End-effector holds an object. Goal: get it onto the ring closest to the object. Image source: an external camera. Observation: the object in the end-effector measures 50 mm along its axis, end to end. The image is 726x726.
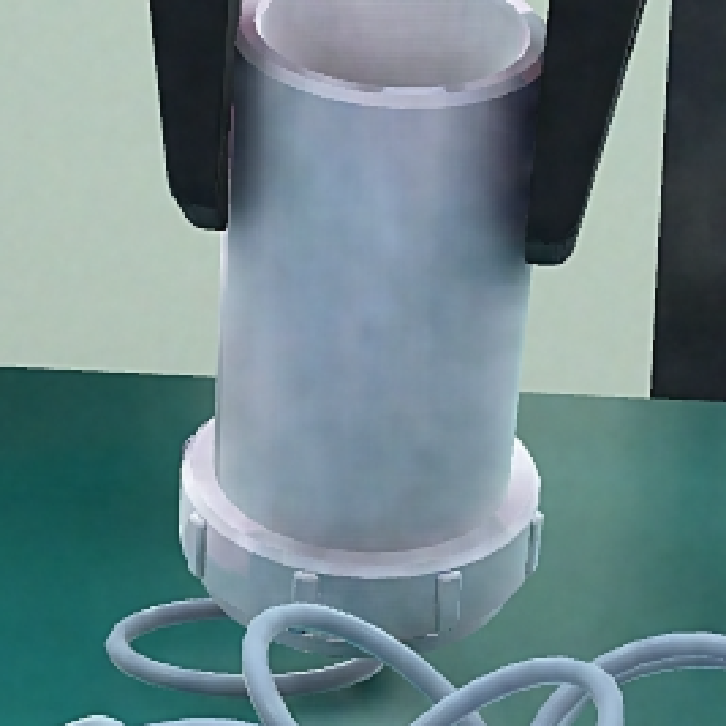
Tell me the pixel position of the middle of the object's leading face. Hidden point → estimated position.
[355, 571]
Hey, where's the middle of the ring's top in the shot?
[248, 636]
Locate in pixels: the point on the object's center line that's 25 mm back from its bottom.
[372, 316]
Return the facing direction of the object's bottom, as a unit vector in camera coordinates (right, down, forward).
[-0.08, 0.80, 0.59]
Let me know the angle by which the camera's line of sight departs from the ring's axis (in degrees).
73
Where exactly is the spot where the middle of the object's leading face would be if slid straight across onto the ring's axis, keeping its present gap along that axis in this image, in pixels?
[248, 569]
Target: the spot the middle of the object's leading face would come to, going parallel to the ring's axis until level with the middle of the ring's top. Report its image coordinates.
[353, 638]
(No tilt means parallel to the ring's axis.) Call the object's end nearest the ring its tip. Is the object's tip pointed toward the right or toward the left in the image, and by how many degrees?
Toward the left, 2°
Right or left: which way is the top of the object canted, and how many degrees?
Right, 2 degrees
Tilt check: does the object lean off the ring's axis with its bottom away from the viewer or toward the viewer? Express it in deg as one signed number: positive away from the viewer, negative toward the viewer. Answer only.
19
